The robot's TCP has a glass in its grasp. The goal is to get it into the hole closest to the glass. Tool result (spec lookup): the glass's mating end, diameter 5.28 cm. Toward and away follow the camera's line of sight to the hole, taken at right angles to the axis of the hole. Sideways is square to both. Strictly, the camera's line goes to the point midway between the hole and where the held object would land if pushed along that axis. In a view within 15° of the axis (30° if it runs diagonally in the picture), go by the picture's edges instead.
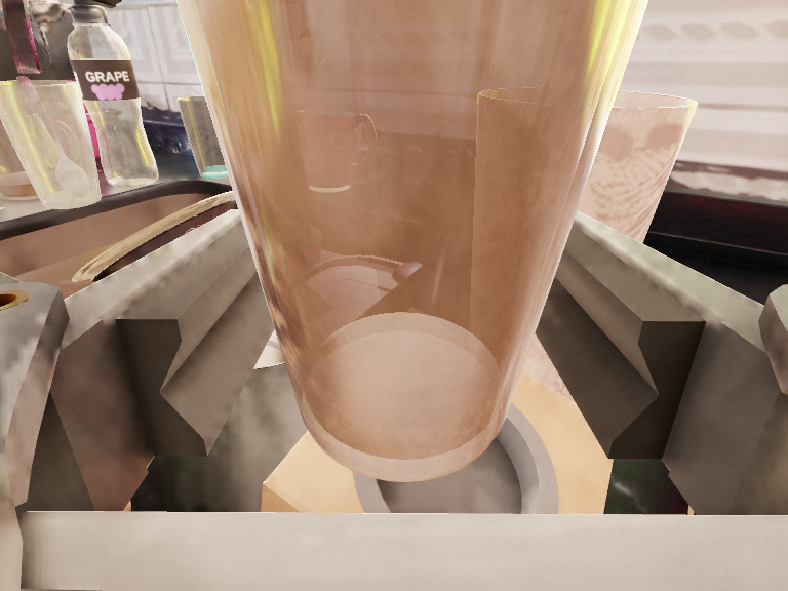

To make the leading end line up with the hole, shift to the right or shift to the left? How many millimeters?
right, 23 mm
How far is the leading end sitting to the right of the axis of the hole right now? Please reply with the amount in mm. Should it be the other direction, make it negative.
-23
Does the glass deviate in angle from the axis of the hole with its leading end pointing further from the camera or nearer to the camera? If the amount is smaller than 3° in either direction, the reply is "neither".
neither
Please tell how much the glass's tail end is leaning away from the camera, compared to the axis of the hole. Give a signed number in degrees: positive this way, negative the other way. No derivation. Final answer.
+1
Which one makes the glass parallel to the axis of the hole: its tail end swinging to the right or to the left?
right
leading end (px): (402, 392)
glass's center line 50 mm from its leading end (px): (406, 212)
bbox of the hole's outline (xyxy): [372, 387, 539, 559]
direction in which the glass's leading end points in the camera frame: [0.00, 0.81, 0.59]
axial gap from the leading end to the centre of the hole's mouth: 34 mm
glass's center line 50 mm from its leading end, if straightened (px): (471, 240)
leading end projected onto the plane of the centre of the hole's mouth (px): (375, 451)
